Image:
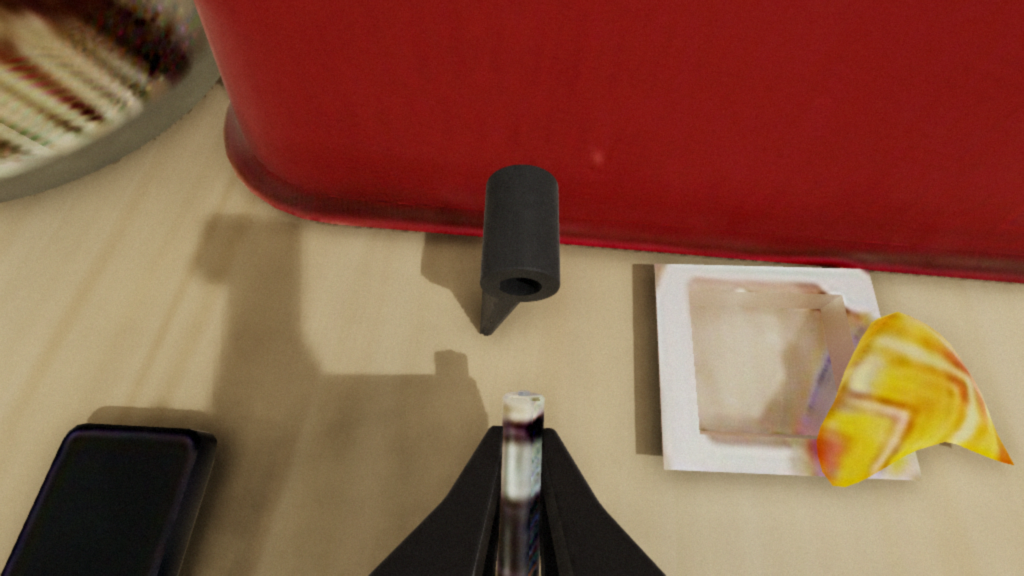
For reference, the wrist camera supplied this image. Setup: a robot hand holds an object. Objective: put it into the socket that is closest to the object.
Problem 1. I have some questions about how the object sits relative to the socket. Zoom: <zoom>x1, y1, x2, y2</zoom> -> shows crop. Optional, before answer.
<zoom>380, 180, 750, 550</zoom>
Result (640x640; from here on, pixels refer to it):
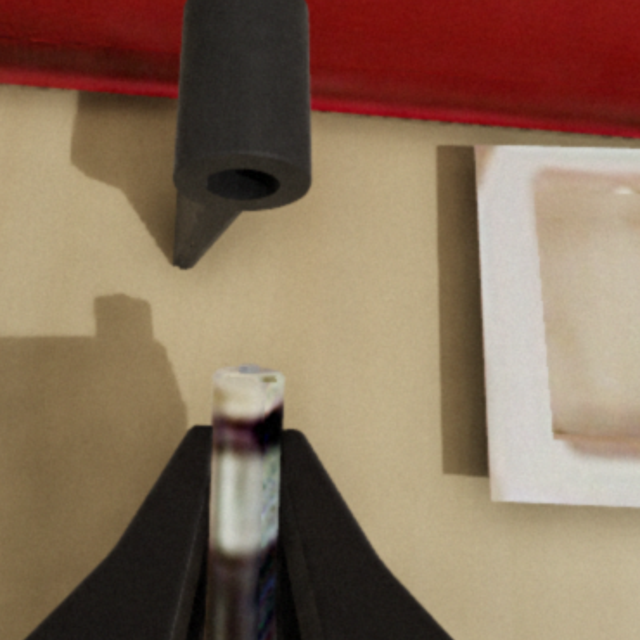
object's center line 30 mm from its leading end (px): (241, 581)
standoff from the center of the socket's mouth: 28.5 mm
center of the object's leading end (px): (248, 365)
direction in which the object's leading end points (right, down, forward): [0.04, -1.00, 0.07]

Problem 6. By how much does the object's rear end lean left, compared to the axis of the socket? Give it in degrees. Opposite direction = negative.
1
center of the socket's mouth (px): (242, 185)
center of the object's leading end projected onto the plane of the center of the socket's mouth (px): (251, 184)

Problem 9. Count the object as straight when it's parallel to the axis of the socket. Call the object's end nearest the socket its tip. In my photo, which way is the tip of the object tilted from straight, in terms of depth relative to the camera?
Toward the camera

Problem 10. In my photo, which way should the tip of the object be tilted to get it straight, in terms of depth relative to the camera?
Away from the camera

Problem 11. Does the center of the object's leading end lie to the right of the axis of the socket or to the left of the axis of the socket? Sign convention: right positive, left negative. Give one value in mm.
1.5

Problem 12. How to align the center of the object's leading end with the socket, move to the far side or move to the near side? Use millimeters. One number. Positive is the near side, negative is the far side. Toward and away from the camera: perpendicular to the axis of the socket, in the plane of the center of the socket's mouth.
-0.3
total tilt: 20°
